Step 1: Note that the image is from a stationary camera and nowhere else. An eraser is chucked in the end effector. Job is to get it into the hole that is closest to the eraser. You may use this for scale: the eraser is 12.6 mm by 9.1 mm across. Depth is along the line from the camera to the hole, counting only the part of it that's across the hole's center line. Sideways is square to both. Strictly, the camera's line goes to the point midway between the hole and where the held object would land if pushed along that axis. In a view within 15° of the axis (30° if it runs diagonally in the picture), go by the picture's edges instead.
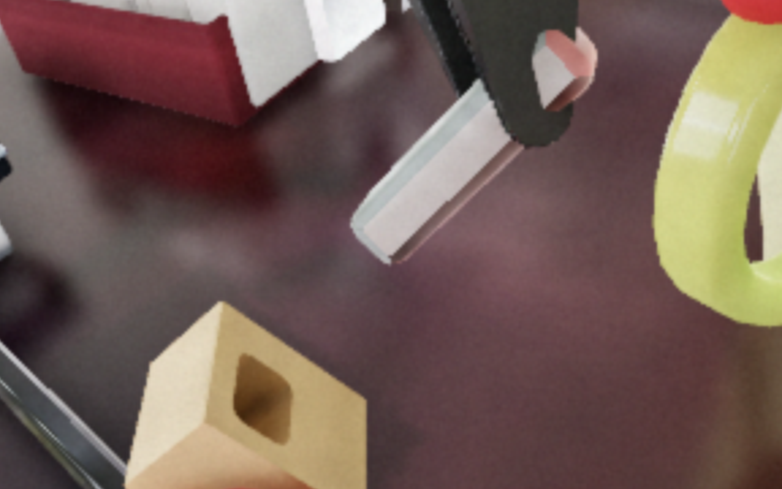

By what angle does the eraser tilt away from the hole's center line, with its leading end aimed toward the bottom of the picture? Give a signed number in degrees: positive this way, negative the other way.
4.2

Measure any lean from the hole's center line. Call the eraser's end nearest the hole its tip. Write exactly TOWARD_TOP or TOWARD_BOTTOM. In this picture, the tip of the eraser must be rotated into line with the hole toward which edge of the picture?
TOWARD_TOP

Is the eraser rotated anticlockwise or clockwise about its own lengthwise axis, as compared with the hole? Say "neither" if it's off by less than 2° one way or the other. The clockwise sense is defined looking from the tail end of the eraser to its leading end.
clockwise

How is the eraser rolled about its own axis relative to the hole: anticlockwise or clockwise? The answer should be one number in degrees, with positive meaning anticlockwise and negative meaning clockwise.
-19.1

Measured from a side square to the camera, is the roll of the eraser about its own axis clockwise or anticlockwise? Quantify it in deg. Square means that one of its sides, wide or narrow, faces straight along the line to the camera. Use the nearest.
anticlockwise, 6.3°

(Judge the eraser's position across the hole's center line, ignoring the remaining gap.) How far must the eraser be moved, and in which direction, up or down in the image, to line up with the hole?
8.1 mm down

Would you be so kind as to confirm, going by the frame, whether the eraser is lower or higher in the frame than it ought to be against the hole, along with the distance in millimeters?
Higher, 8.1 mm
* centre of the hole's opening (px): (263, 398)
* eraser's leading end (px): (375, 236)
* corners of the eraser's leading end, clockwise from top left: (363, 198), (407, 241), (389, 275), (341, 230)
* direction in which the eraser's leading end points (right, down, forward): [-0.62, 0.54, 0.57]
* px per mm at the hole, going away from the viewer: 3.8
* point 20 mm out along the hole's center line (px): (354, 328)
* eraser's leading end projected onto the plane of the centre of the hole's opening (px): (239, 350)
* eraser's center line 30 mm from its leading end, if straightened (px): (551, 88)
